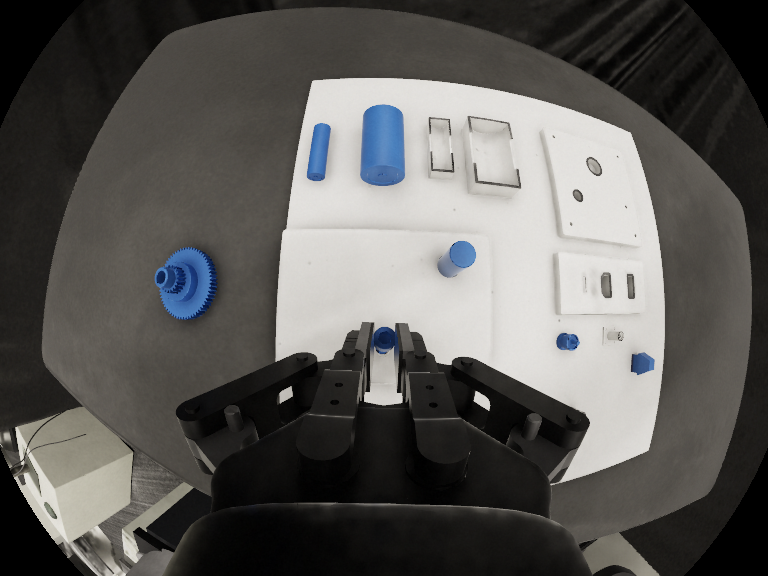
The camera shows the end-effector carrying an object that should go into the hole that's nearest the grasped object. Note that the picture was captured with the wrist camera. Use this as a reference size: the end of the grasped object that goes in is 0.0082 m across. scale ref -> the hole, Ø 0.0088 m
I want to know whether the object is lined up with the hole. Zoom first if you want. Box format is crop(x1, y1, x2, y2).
crop(340, 310, 440, 410)
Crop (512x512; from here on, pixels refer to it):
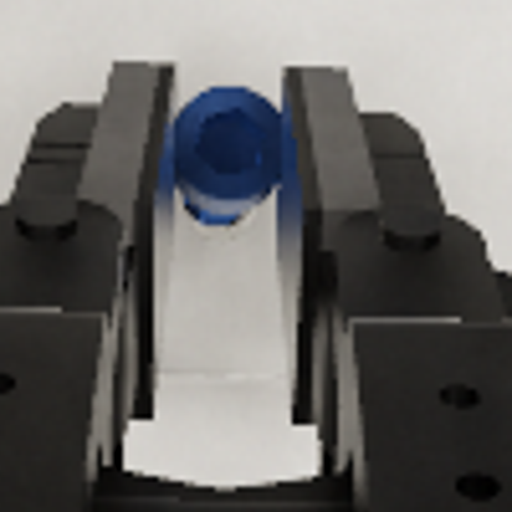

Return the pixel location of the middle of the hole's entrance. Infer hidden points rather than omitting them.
x=221, y=207

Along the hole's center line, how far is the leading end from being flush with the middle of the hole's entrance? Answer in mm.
Unclear from nearly end-on: probably 5 to 25 mm. A look from the side would settle it.

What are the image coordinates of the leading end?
x=215, y=195

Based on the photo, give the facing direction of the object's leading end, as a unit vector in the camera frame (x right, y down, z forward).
[-0.06, 0.39, 0.92]

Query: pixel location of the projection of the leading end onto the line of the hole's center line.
x=221, y=216

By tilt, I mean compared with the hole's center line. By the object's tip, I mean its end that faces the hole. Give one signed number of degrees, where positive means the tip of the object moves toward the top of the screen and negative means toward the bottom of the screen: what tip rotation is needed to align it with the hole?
17

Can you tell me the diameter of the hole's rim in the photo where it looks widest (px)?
68 px

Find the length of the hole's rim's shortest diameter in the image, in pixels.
67 px

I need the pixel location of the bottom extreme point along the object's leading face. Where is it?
x=215, y=228

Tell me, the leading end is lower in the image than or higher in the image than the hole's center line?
Higher

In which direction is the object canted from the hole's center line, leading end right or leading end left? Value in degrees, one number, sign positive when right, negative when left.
-3

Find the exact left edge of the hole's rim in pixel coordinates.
x=187, y=207
